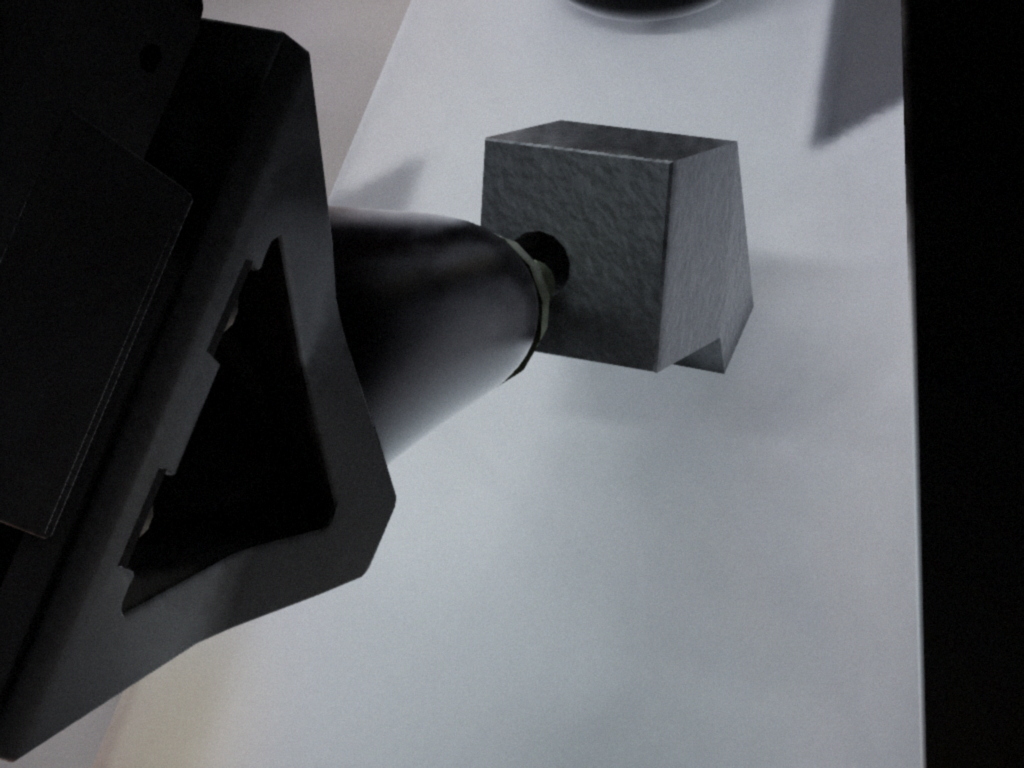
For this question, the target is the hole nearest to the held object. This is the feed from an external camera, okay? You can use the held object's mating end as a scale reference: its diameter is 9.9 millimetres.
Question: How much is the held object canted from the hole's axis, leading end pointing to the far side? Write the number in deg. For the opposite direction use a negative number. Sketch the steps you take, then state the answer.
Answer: Leading end at (534, 282)
50 mm back along its center line: (394, 342)
If it were straight, that would be at (398, 336)
The difference has a component of 6.0 px to the far side
At about 5.5 px/mm, that's 6.0 / 5.5 = 1.1 mm
Its back end leans asin(1.1 / 50) = 1° that way, so its leading end points to the near side
So: -1
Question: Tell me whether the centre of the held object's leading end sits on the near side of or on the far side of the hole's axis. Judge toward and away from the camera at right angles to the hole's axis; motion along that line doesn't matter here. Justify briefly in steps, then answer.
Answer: Leading end at (534, 282), hole at (537, 265)
Gap along the axis ≈ 1.5 mm
Pushed straight in, it lands at (537, 281)
Its miss has a component of 5.9 px to the far side
Scale that way ≈ 5.02 px/mm
Offset = 5.9 / 5.02 = 1.2 mm
So: far side
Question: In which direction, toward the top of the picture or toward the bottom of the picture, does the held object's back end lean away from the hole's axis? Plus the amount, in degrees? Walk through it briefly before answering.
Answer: Leading end at (534, 282)
50 mm back along its center line: (394, 342)
If it were straight, that would be at (398, 336)
The difference has a component of 4.1 px toward the bottom of the picture
At about 6.44 px/mm, that's 4.1 / 6.44 = 0.6 mm
Its back end leans asin(0.6 / 50) = 1° that way, so its leading end points toward the top of the picture
So: 1° down
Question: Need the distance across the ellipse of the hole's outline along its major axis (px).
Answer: 69
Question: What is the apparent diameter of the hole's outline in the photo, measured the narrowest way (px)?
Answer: 61
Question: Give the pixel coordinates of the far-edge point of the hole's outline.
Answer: (508, 276)
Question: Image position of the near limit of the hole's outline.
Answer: (567, 254)
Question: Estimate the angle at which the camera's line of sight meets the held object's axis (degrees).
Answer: 28
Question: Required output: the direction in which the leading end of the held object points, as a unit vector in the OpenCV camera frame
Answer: [0.45, -0.23, 0.87]
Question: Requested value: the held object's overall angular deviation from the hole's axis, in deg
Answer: 1
